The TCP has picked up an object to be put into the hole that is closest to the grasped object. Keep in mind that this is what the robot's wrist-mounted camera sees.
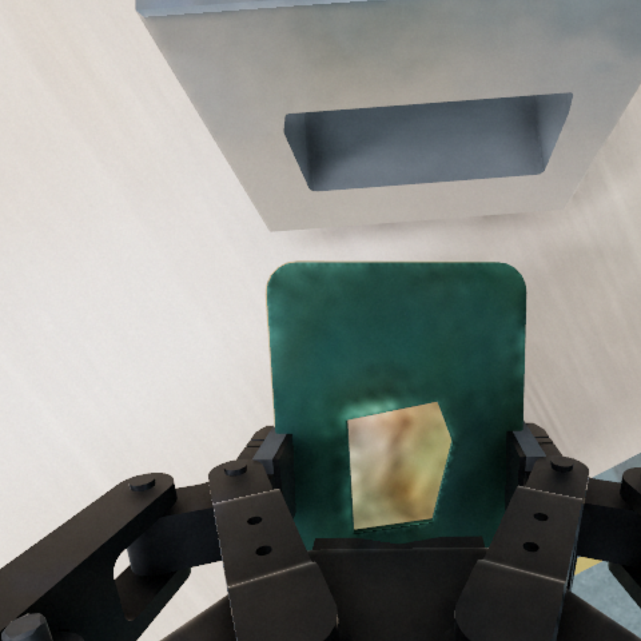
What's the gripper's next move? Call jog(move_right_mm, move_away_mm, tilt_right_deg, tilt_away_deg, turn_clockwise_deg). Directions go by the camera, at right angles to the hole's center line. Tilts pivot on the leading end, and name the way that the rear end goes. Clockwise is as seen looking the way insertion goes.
jog(11.8, -5.1, 4, -16, 0)
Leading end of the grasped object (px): (395, 263)
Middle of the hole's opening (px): (426, 148)
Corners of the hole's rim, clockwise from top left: (277, 114), (580, 91), (542, 174), (307, 192)
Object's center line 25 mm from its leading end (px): (397, 350)
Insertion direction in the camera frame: [-0.08, -0.99, 0.13]
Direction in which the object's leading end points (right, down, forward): [-0.01, -0.99, -0.15]
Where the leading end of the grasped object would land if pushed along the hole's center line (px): (387, 163)
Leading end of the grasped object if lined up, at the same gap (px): (436, 252)
